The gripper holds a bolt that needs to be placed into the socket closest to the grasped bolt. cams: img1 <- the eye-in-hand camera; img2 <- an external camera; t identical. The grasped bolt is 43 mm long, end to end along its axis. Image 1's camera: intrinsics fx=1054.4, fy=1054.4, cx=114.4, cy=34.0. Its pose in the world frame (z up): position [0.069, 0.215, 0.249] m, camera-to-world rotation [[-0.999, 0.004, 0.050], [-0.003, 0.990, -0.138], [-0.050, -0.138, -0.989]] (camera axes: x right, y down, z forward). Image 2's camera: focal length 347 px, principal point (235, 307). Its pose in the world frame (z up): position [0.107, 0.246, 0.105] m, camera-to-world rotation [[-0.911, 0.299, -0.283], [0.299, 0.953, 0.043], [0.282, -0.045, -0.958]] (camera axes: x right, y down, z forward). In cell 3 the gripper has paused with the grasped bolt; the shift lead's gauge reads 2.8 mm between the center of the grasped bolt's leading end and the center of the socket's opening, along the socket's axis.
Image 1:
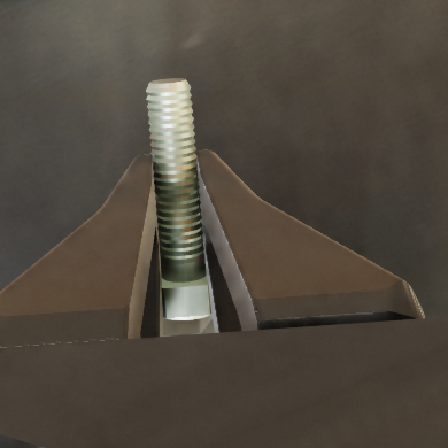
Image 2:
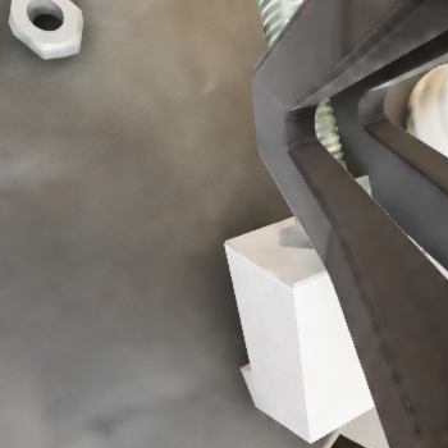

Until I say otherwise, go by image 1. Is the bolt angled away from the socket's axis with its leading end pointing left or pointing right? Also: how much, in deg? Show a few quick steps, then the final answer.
Leading end at (187, 308)
30 mm back along its center line: (173, 150)
If it were straight, that would be at (176, 166)
The difference has a component of 1.4 px left
At about 5.52 px/mm, that's 1.4 / 5.52 = 0.3 mm
Its rear end leans asin(0.3 / 30) = 1° that way, so its leading end points right
Answer: 1° right

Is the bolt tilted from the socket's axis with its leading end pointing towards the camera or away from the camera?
Towards

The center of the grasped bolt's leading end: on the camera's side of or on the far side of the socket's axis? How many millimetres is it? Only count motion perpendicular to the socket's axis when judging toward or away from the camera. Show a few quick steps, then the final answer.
Image 1: leading end at (187, 308), socket at (176, 309)
Image 2: leading end at (333, 220), socket at (314, 232)
Let g be the gap along the axis, d the offset away from image 1's camera, and s the offset to the right in image 1
s ≈ 2.0 mm
In image 1 it looks 0.2 mm out along the axis: 0.81 g + 0.58 d = 0.2
In image 2 it looks 3.7 mm across the axis (right is positive): -0.57 d + 0.82 s = 3.7
Solving: g = 2.8 mm, d = -3.6 mm
Answer: 3.6 mm to the camera's side
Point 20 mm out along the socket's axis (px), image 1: (169, 219)
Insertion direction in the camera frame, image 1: [0.09, 0.93, 0.36]
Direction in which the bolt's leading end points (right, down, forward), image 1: [0.09, 0.99, 0.07]
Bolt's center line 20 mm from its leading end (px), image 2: (308, 110)
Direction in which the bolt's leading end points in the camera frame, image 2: [0.30, 0.91, 0.27]
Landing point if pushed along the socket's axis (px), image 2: (334, 234)
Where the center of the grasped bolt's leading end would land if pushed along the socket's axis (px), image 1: (188, 320)

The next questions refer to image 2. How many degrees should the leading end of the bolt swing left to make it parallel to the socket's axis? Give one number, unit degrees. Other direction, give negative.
10

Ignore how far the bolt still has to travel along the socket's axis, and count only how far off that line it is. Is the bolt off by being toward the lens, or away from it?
Toward the lens, 1.7 mm.

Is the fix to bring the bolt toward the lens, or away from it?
Away from the lens, 1.7 mm.
